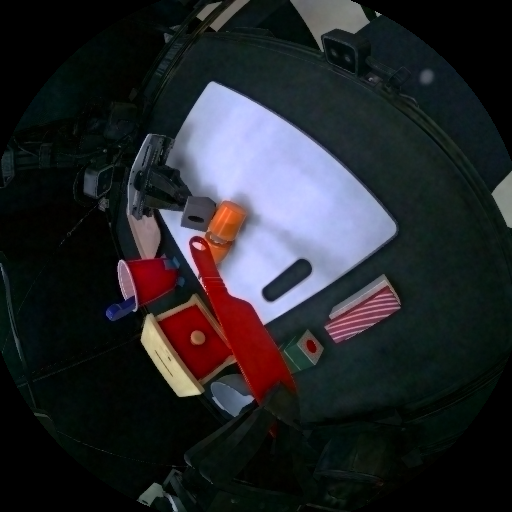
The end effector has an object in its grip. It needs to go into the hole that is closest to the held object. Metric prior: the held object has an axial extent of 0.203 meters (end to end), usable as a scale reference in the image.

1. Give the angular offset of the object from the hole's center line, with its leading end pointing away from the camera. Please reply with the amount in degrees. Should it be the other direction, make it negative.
-3
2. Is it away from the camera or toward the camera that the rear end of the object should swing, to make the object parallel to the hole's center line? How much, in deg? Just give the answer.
3° toward
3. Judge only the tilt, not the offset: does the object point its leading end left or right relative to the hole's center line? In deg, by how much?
14° left
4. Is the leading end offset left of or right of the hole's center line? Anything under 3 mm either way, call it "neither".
neither
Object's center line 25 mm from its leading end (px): x=201, y=252
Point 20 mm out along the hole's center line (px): x=196, y=227
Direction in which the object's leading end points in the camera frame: [-0.48, -0.67, 0.57]
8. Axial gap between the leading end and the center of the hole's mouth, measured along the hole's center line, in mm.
Can't tell exactly from this far: probably 33 to 60 mm. A closer look would help.
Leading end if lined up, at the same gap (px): x=196, y=240
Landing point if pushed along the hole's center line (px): x=195, y=217
